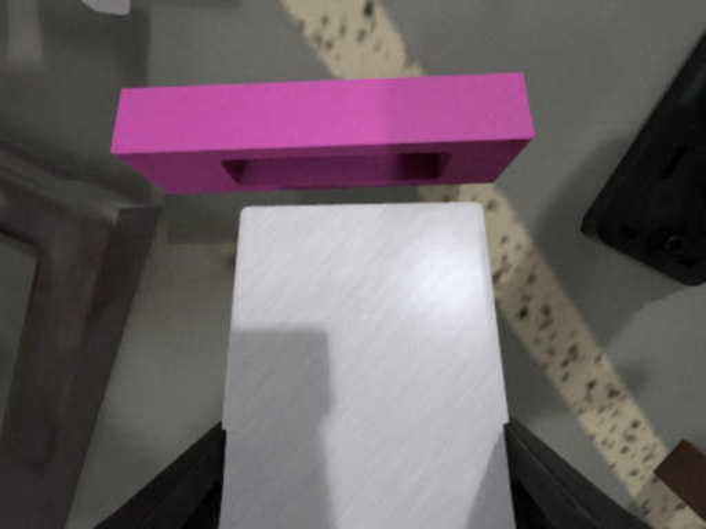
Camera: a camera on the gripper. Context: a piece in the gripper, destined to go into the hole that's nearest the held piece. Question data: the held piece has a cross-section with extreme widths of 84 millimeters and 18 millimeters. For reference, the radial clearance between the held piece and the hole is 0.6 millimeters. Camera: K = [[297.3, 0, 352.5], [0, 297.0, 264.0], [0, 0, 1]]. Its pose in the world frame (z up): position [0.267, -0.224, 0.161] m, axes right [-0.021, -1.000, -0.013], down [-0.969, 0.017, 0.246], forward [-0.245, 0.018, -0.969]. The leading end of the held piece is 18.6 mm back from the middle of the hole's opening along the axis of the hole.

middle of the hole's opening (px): [337, 170]
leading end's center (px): [360, 211]
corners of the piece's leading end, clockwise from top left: [240, 204], [482, 199], [465, 218], [256, 222]
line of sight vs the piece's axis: 66°
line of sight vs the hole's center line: 59°
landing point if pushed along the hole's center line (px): [358, 166]

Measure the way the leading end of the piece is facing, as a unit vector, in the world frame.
[0.88, 0.00, -0.47]

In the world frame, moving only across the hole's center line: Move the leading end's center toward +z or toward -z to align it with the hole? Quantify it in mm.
-z, 1.6 mm

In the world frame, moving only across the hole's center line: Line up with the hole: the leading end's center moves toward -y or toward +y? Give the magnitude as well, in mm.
+y, 8.5 mm

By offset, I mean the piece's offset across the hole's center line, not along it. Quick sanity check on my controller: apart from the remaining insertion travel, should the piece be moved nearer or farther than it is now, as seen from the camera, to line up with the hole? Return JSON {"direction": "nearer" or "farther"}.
{"direction": "farther"}

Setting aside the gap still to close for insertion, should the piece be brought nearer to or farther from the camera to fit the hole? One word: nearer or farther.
farther

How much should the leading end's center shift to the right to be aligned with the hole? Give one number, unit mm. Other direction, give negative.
-8.4

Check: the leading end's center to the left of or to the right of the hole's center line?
right

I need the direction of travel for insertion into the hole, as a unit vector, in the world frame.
[0.89, 0.01, -0.46]

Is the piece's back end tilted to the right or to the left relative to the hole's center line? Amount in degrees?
left, 1°

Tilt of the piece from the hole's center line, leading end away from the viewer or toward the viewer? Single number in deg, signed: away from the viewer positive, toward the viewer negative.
1
